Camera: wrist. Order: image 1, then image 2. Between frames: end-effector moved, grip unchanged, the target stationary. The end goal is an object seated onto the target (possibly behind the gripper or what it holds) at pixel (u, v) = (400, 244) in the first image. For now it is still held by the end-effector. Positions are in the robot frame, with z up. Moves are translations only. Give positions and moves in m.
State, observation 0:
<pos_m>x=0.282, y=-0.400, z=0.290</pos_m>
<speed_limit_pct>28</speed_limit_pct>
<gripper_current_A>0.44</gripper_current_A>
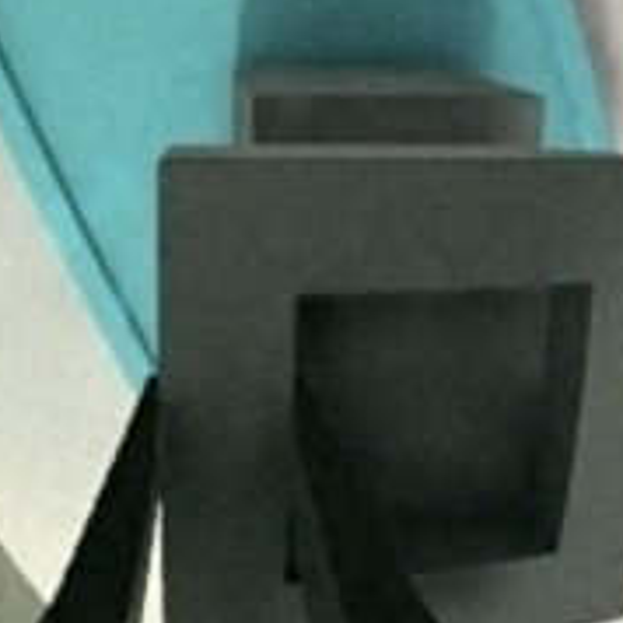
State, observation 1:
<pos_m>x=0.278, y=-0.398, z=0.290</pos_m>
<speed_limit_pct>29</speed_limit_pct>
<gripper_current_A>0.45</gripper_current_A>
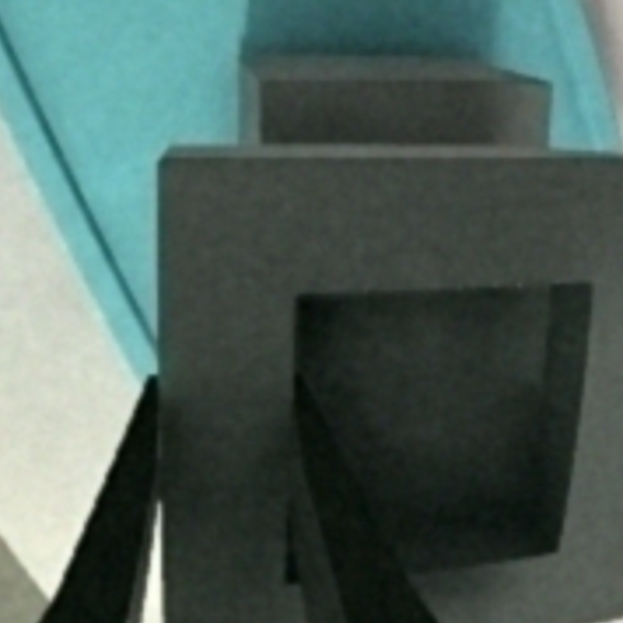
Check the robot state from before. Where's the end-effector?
x=0.278, y=-0.398, z=0.290
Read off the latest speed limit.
29%
